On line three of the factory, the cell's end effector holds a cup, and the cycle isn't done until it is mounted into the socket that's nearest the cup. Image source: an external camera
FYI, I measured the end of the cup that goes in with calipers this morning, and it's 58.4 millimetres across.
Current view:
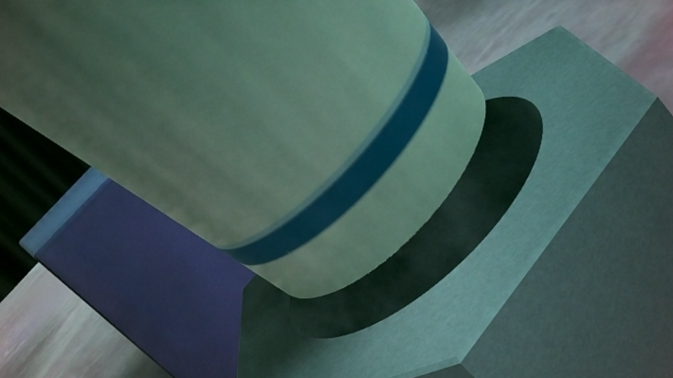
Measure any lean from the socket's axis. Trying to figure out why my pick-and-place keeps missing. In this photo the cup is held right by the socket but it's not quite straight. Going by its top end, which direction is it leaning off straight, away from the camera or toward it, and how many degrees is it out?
Toward the camera, 3°
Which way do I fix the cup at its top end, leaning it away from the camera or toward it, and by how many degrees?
Away from the camera, 3°
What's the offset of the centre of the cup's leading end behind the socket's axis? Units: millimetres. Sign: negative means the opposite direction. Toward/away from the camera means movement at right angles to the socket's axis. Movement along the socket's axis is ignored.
+3.4
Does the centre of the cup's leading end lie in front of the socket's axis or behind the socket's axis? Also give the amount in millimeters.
Behind, 3.4 mm
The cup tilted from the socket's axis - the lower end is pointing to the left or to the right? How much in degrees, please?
Right, 3 deg
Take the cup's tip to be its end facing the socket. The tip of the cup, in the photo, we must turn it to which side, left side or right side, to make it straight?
left
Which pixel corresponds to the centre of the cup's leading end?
(376, 185)
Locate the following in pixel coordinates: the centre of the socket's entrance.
(407, 211)
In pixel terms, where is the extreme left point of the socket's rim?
(291, 320)
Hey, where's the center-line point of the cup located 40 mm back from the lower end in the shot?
(216, 37)
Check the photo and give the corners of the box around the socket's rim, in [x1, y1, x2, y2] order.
[289, 97, 542, 338]
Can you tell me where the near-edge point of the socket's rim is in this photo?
(459, 264)
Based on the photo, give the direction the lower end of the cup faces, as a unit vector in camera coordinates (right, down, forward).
[0.70, 0.62, 0.36]
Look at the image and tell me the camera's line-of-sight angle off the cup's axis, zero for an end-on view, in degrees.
67 deg
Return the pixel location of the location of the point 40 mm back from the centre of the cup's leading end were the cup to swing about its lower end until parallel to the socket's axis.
(224, 26)
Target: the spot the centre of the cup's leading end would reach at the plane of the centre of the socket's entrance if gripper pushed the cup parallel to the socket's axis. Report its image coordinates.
(399, 209)
